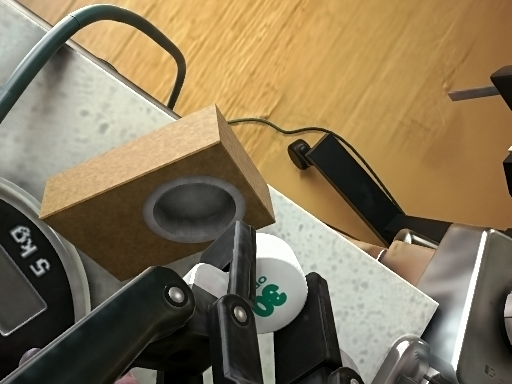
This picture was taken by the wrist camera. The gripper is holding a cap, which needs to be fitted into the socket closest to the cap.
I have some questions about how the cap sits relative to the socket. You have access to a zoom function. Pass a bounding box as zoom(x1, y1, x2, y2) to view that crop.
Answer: zoom(90, 50, 380, 340)
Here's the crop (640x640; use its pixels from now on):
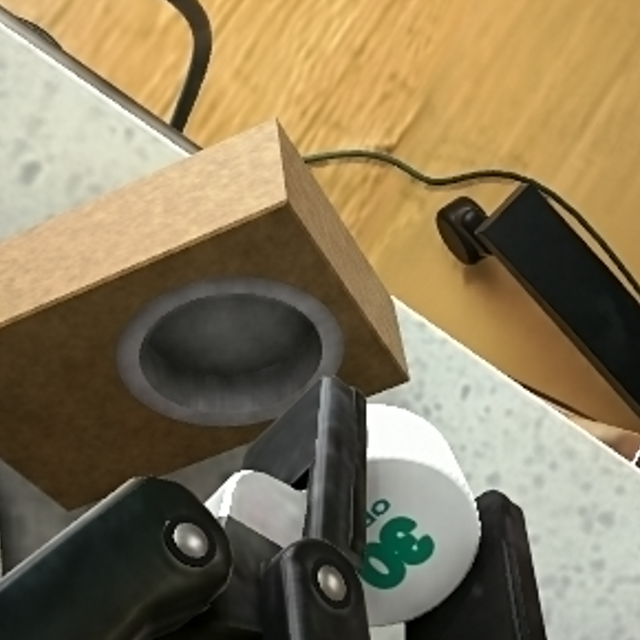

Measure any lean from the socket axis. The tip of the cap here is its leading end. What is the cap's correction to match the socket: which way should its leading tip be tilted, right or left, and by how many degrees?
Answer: Right, 3.2 degrees

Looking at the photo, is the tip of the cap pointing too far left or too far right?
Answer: It's pointing too far left.

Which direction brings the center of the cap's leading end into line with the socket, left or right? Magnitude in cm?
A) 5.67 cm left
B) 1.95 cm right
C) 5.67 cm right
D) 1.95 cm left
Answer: D

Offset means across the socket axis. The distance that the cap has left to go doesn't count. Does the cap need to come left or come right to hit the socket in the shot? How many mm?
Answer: Left, 19.5 mm

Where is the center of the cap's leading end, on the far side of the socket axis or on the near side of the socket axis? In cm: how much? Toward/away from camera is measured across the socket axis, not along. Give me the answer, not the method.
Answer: 0.23 cm to the near side

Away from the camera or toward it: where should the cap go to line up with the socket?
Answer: Away from it

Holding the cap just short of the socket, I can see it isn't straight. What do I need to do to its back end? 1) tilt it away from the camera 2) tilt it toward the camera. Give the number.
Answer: 1

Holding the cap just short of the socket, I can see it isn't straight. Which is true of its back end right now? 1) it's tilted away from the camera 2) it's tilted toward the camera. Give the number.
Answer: 2
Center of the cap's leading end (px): (364, 490)
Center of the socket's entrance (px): (231, 356)
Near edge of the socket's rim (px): (221, 293)
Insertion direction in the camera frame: [-0.13, -0.73, 0.68]
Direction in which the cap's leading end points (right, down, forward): [-0.17, -0.36, 0.92]

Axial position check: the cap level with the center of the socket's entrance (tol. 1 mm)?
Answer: No
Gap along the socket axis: 3.29 cm
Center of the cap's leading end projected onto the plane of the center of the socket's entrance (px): (339, 336)
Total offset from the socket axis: 1.96 cm
